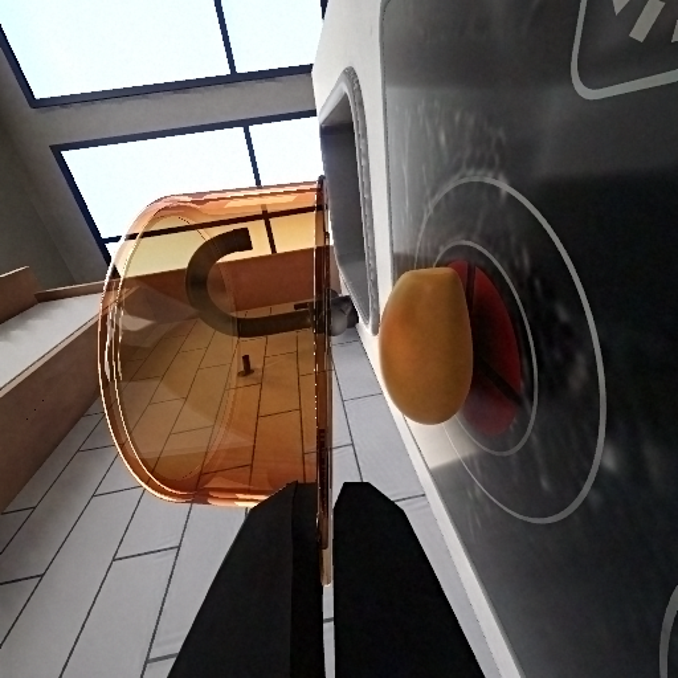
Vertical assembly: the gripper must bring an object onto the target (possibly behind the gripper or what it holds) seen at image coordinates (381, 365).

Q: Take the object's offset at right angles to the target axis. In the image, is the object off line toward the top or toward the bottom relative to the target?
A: Toward the top
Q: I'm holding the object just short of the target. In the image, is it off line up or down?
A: up
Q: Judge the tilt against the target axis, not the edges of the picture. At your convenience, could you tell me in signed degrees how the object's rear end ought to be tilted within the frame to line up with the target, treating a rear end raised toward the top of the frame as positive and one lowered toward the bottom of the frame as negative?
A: -9°
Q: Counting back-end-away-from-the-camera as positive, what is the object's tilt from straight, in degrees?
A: 2 degrees
